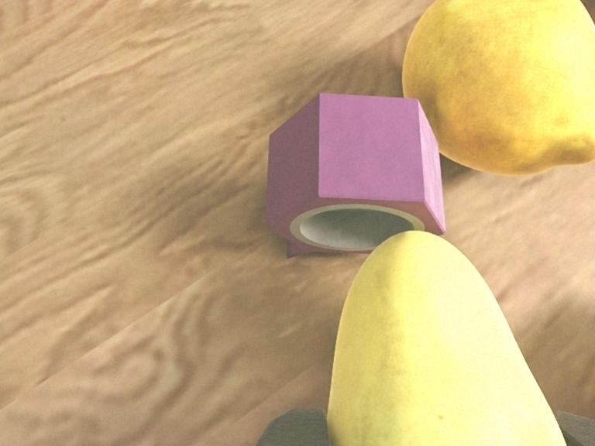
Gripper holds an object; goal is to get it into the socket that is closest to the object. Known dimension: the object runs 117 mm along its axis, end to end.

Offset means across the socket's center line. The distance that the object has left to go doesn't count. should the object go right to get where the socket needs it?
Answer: no
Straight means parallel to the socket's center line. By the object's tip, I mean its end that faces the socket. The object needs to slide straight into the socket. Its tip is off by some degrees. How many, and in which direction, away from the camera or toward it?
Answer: 3 degrees, away from the camera.
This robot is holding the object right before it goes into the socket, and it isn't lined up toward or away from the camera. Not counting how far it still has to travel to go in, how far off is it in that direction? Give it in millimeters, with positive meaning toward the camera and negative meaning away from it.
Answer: +1.8 mm
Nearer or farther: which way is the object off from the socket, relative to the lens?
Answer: Nearer
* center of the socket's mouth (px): (356,230)
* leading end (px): (412,234)
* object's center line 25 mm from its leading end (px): (418,313)
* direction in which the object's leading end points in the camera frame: [0.03, -0.91, 0.41]
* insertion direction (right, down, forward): [0.03, -0.94, 0.35]
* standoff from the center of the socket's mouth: 2.6 mm
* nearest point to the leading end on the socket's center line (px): (356,237)
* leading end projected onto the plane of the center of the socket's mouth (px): (411,226)
